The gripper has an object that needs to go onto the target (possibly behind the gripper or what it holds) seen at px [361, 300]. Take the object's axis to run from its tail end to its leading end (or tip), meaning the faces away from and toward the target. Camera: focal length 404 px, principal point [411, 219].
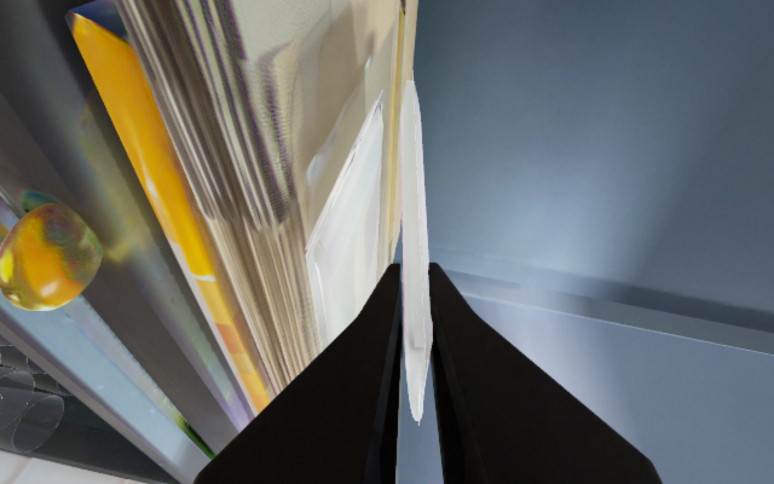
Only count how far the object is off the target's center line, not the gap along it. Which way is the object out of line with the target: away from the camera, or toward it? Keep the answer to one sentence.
It is out of line toward the camera.
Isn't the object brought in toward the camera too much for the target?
Yes
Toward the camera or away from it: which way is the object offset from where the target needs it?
Toward
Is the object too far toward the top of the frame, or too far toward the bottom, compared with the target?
Too far toward the top
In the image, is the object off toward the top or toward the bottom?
Top
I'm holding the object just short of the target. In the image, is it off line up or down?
up
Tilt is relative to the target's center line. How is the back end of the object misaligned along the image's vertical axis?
Tilted up
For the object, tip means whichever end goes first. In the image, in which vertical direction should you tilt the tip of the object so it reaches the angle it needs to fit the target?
Up
